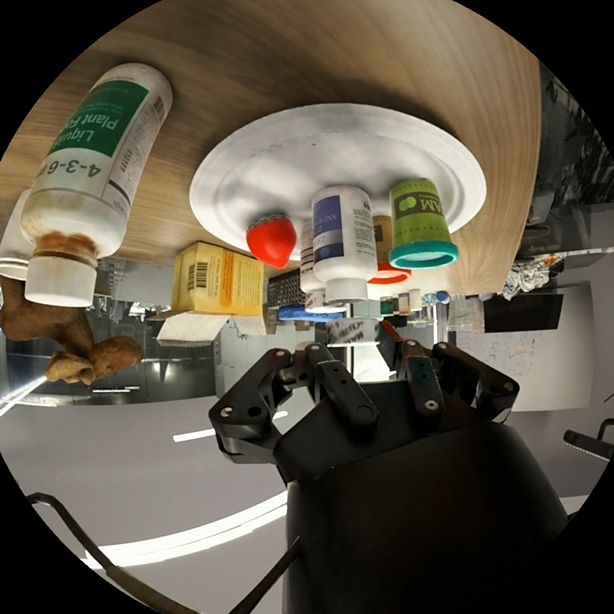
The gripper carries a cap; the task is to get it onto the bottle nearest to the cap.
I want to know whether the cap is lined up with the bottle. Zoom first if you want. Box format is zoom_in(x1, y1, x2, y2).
zoom_in(280, 260, 380, 360)
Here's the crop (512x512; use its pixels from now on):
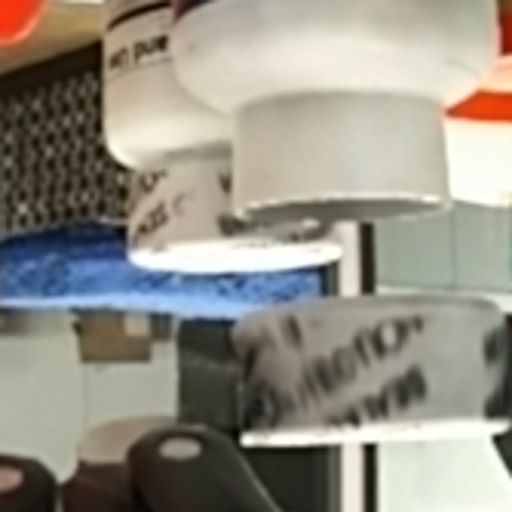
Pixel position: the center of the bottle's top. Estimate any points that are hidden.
(342, 211)
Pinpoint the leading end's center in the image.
(368, 311)
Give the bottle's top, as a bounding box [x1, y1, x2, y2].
[233, 196, 453, 223]
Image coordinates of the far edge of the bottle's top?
(344, 223)
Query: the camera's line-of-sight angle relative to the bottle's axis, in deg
83
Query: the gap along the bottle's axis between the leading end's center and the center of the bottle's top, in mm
13.7
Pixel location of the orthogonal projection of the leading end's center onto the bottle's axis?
(345, 310)
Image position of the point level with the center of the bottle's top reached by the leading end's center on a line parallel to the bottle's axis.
(365, 213)
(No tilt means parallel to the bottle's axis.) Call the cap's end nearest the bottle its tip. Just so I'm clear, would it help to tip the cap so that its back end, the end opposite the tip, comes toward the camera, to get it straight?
No
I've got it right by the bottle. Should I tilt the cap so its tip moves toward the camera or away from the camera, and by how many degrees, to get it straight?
Tip toward the camera, 5°
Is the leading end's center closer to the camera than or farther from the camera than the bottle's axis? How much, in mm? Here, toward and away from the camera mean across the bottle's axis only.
Can't tell exactly from this view: somewhere between 0.0 mm and 15.0 mm farther. I'd look again from closer, or from another side.
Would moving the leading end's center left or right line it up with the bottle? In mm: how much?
3.2 mm left
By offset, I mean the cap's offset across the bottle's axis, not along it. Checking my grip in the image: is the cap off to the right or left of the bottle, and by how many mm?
Right, 3.2 mm
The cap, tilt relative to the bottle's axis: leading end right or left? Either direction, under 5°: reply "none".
none
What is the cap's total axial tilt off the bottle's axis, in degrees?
5
